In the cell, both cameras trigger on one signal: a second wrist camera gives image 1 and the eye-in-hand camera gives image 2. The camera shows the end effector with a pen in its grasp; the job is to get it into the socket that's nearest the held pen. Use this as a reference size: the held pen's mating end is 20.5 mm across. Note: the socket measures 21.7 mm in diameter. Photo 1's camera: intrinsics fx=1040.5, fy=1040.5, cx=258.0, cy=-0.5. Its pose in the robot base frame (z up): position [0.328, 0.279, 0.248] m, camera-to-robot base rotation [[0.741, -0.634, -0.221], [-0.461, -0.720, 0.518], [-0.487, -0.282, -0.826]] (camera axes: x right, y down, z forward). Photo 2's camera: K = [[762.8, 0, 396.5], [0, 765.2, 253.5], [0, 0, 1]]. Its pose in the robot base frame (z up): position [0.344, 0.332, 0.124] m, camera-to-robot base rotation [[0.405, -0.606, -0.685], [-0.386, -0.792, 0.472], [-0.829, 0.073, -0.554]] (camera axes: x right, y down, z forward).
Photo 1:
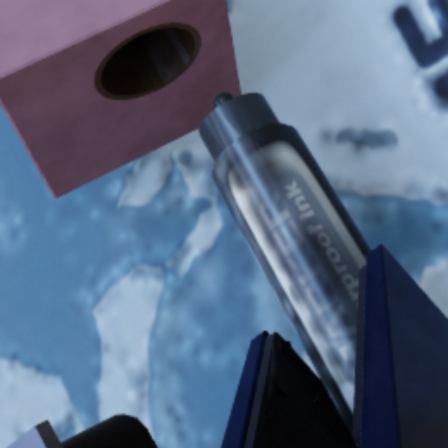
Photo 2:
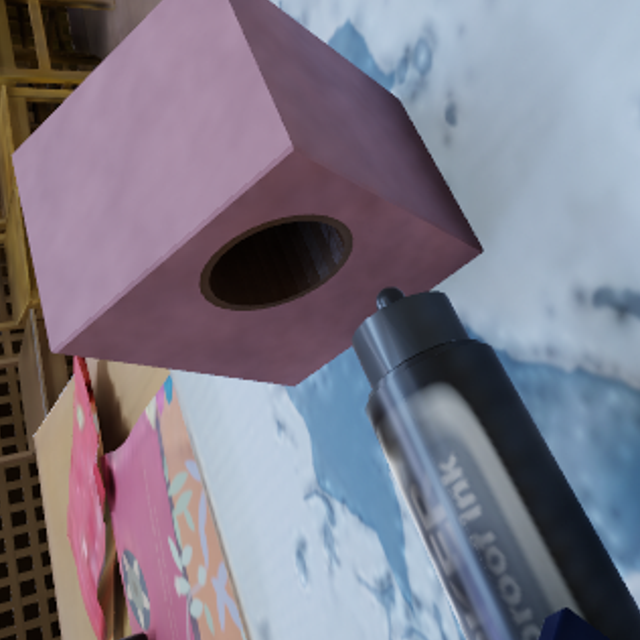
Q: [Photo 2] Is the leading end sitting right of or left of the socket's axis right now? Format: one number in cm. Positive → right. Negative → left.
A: +1.34

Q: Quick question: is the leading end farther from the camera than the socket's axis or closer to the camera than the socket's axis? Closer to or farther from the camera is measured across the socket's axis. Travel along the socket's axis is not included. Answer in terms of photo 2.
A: farther

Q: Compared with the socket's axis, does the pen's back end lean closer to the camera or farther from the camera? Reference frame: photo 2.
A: farther

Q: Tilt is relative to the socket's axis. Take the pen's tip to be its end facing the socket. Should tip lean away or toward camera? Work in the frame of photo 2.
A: away
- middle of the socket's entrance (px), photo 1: (148, 62)
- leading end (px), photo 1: (219, 94)
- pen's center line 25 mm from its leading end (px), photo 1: (275, 190)
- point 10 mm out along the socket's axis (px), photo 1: (168, 98)
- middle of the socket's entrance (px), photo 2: (278, 265)
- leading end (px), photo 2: (384, 289)
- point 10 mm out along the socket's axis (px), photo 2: (299, 319)
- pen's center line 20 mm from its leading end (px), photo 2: (443, 406)
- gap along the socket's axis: 1.00 cm
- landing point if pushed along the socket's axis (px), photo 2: (360, 237)
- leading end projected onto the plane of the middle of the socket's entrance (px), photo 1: (199, 59)
